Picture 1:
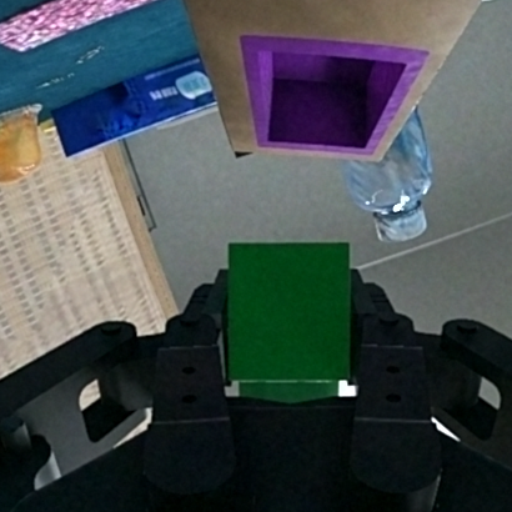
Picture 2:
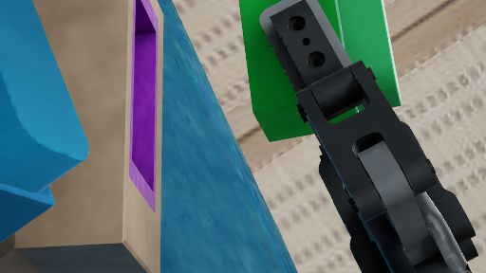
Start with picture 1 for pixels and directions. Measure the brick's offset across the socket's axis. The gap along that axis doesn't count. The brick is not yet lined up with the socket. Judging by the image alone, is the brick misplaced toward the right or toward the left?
Toward the left
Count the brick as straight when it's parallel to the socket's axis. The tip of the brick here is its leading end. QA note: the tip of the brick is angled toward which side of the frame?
Left
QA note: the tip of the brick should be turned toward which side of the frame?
Right
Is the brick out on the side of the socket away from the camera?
Yes
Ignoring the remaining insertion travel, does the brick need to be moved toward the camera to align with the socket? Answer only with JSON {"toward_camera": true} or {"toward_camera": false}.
{"toward_camera": true}
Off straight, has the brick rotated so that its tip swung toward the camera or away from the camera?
Toward the camera
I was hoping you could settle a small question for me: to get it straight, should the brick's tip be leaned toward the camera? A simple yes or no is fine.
No
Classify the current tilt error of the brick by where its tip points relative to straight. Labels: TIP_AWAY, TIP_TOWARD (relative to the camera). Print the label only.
TIP_TOWARD
